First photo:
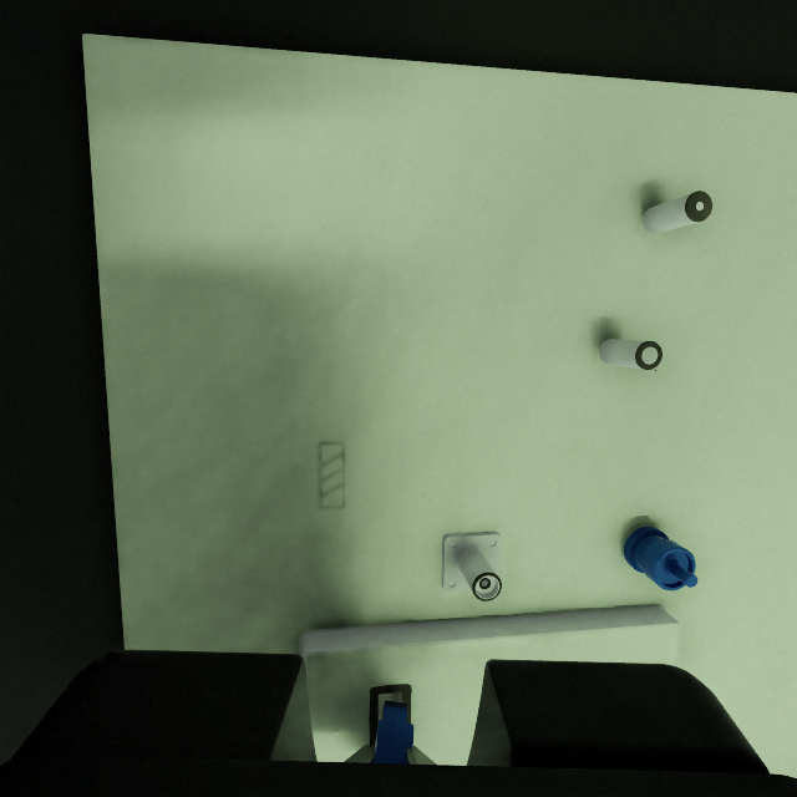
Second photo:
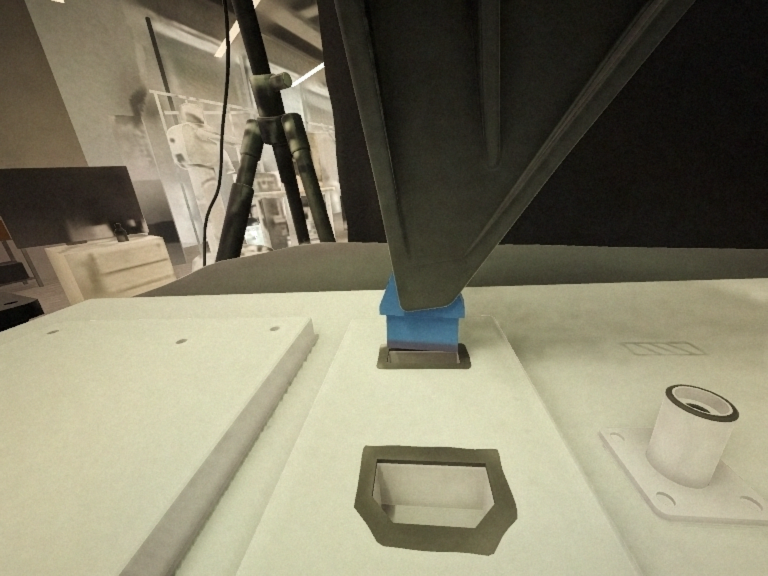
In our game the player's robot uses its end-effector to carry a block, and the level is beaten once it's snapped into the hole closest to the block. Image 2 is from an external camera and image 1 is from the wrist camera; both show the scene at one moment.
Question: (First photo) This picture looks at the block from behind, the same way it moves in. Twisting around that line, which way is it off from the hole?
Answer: Clockwise.
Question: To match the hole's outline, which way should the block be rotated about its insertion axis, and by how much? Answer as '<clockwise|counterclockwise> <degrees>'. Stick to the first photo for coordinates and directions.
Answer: counterclockwise 8
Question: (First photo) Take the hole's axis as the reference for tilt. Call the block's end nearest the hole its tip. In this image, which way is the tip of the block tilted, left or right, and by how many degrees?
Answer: Right, 9 degrees
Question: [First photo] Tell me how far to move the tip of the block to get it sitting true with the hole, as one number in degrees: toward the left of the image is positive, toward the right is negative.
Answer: 9°
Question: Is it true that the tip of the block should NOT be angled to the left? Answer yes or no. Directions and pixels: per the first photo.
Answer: no
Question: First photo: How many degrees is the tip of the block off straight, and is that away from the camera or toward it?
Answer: 3°, away from the camera
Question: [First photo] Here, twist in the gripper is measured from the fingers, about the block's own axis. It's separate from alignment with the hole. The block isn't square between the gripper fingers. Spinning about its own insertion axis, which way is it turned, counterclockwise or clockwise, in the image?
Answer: clockwise
